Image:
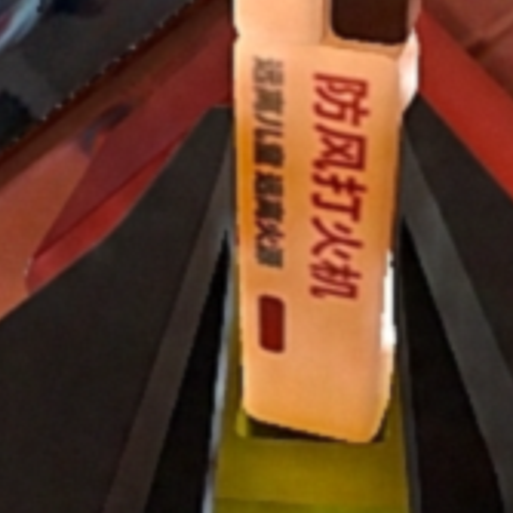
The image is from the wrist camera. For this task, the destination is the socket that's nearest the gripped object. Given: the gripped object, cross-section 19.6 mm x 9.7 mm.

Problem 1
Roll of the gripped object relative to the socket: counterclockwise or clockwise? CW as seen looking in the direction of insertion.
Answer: Clockwise
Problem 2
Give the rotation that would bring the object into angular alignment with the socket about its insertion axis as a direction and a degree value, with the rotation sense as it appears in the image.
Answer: anticlockwise 12 deg
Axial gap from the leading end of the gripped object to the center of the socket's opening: 2.7 mm
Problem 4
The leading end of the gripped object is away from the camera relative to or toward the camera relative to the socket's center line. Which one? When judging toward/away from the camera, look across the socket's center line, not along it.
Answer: Toward
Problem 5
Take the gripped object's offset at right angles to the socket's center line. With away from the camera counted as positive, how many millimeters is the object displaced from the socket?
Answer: -2.8 mm
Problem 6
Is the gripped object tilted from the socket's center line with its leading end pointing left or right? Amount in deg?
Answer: Left, 1°
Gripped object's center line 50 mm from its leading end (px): [324, 129]
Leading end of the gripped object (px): [316, 412]
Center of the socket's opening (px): [314, 412]
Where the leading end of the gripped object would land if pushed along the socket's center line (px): [315, 425]
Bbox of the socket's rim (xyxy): [233, 381, 391, 443]
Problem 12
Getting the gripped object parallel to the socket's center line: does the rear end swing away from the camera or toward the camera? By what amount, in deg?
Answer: Away, 5°
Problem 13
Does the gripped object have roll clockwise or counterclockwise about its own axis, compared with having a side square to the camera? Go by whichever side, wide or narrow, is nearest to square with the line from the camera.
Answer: Clockwise
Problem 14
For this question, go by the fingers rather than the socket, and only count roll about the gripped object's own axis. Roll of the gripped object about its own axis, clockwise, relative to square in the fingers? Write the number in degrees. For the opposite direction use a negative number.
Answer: 17
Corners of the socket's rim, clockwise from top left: [245, 381], [391, 388], [389, 443], [233, 435]
